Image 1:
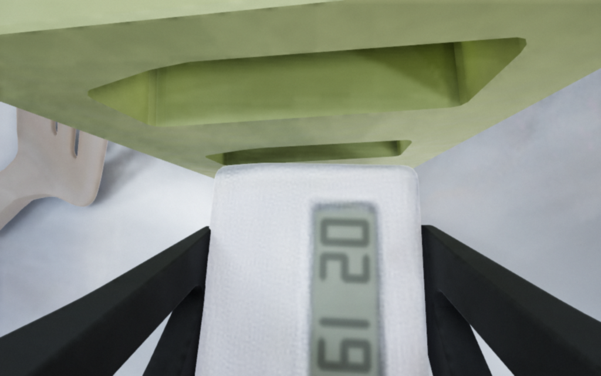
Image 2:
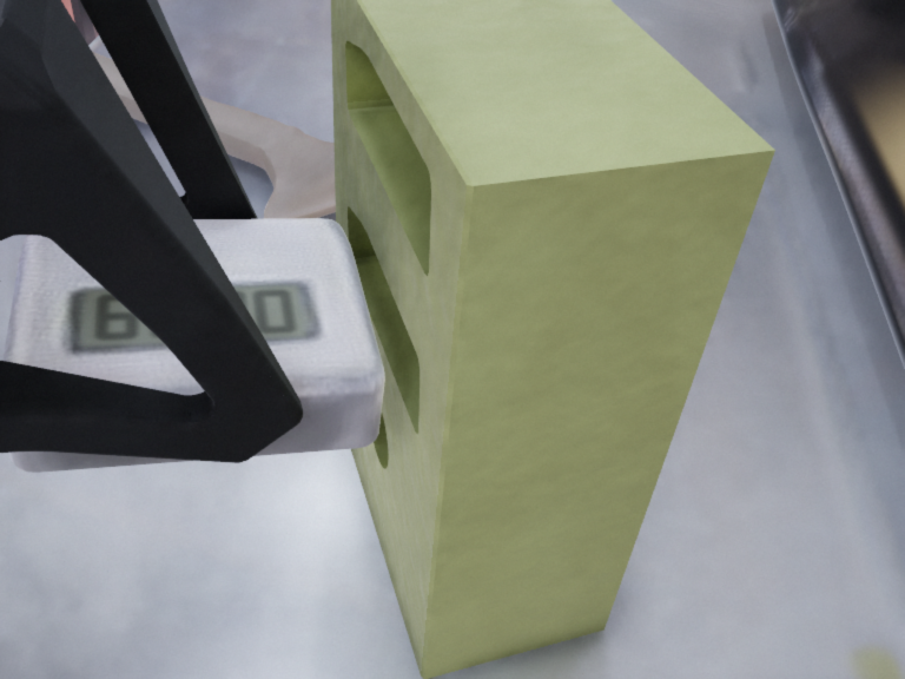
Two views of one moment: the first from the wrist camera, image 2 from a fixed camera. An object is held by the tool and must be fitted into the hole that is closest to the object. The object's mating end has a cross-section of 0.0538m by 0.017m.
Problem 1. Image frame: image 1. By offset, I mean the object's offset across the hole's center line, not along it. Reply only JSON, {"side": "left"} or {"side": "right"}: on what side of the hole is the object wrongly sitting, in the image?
{"side": "right"}
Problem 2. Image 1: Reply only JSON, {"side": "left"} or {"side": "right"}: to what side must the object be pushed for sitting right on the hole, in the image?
{"side": "left"}
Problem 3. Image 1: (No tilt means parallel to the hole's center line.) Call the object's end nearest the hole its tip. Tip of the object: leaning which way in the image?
Right
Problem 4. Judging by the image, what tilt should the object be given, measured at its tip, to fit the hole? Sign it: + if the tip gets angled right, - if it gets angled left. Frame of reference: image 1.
-4°
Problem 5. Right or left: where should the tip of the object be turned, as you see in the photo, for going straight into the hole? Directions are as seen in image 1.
left
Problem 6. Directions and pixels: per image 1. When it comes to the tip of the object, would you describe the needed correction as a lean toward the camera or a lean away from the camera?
Toward
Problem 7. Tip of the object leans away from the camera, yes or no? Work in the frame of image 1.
Yes
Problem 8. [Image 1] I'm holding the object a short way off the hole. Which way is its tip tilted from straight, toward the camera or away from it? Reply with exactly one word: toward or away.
away
